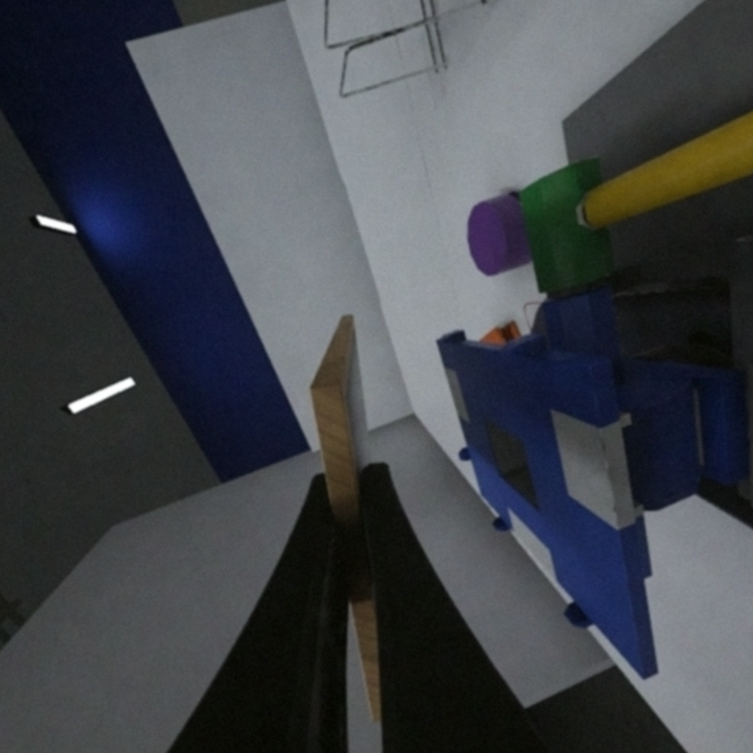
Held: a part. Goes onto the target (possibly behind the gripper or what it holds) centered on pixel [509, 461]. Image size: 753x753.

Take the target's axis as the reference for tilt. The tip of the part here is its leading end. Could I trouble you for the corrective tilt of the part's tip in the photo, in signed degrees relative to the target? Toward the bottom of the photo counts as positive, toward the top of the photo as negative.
-14°

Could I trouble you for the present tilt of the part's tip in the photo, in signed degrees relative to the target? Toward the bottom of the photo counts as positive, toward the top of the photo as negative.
+14°

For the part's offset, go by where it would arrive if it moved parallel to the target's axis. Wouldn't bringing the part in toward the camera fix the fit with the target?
No

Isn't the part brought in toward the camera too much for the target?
Yes

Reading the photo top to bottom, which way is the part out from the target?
Toward the top
